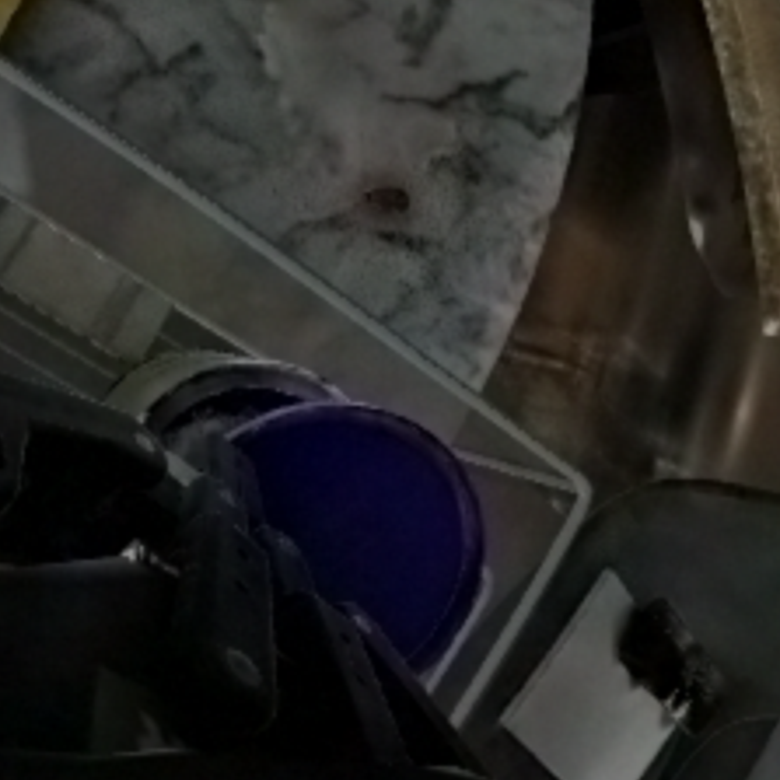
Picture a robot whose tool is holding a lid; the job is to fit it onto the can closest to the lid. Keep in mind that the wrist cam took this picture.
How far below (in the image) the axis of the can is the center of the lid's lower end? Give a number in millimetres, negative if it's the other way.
6
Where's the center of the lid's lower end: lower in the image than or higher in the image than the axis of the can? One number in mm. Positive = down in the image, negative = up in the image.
6
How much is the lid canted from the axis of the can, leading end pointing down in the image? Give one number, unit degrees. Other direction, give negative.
-6
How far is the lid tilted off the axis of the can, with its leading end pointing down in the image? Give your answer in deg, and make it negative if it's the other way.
-6
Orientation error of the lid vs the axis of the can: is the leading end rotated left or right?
right
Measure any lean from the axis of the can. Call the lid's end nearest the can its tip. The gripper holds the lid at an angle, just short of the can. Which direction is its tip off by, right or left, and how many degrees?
Right, 7 degrees
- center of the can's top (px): (253, 507)
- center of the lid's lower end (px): (316, 565)
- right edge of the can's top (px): (384, 494)
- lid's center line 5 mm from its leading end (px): (322, 573)
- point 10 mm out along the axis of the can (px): (265, 516)
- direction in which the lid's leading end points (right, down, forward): [-0.24, -0.25, 0.94]
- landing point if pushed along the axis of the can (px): (264, 526)
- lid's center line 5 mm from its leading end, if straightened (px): (324, 571)
